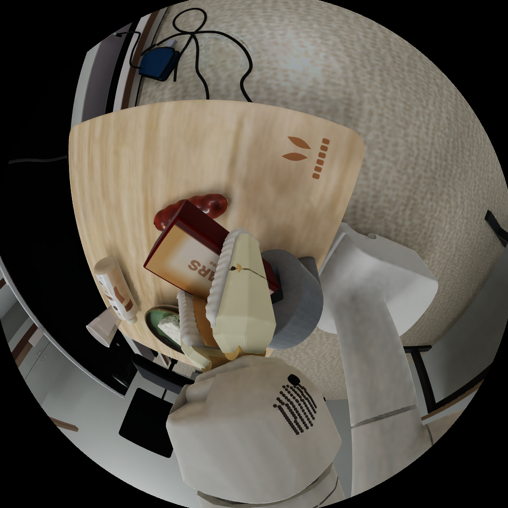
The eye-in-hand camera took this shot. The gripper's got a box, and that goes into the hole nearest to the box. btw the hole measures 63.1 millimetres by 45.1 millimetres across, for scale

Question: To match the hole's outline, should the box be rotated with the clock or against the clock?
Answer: with
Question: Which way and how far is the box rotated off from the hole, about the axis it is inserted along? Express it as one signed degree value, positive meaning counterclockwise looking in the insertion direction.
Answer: +12°
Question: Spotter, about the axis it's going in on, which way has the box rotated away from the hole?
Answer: Counterclockwise
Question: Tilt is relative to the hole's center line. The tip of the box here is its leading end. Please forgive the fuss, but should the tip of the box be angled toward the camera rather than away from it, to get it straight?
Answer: No
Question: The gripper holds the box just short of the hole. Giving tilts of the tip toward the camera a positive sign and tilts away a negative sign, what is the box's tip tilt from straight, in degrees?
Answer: +5°
